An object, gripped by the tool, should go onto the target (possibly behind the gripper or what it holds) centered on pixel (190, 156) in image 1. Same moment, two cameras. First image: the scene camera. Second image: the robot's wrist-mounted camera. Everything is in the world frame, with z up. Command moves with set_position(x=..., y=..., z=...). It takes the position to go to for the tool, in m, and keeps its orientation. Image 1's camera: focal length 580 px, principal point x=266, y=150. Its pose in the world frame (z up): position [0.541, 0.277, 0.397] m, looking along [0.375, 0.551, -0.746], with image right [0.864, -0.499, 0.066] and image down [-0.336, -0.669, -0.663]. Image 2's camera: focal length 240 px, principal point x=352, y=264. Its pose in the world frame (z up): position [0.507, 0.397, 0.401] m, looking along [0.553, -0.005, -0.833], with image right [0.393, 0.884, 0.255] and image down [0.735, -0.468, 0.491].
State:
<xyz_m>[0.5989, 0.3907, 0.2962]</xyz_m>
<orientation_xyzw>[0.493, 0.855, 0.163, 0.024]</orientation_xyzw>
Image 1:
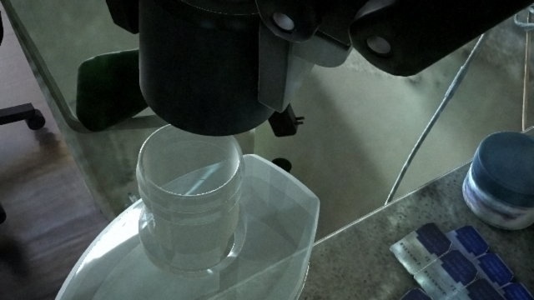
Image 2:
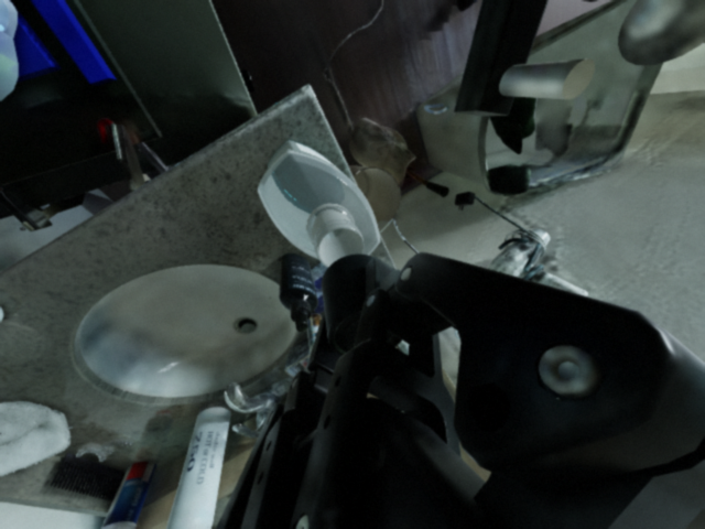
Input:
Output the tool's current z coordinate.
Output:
0.2962

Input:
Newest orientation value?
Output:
[0.493, 0.855, 0.163, 0.024]

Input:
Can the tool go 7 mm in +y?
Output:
set_position(x=0.5989, y=0.3977, z=0.2962)

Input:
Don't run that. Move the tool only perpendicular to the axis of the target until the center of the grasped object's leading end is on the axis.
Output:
set_position(x=0.5918, y=0.3923, z=0.2962)
